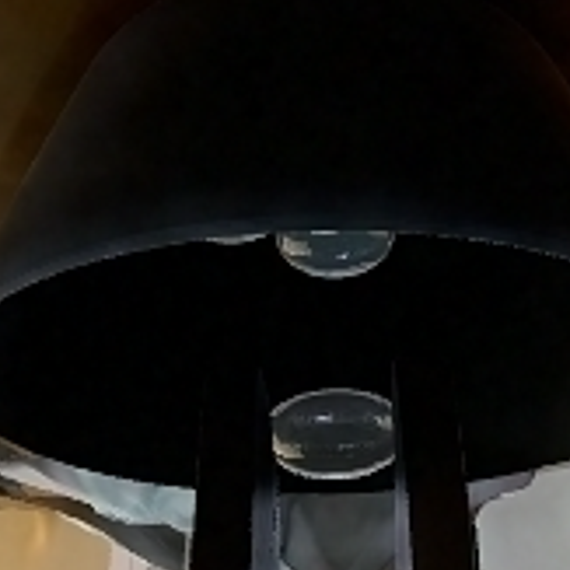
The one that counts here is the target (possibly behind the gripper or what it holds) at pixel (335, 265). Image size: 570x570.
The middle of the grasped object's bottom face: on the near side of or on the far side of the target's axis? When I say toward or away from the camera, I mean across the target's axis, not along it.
Near side

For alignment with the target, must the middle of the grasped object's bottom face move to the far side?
Yes

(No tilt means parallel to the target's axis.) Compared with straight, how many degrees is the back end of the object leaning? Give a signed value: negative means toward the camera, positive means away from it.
-3.0°

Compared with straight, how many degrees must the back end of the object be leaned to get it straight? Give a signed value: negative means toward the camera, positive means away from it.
+3.0°

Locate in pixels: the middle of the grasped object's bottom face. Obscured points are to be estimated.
[334, 409]

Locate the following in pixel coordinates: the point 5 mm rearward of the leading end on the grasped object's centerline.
[335, 444]

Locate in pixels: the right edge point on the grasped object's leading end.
[401, 406]

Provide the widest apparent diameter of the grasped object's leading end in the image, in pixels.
134

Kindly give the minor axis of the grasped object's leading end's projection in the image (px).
48

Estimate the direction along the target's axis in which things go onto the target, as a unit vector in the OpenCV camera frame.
[0.00, -0.88, 0.47]

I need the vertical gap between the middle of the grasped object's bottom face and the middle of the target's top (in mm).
26.3

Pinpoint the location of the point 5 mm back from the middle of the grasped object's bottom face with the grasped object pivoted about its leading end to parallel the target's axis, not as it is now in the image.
[335, 445]

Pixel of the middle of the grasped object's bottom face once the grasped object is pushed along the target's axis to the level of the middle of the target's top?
[331, 239]
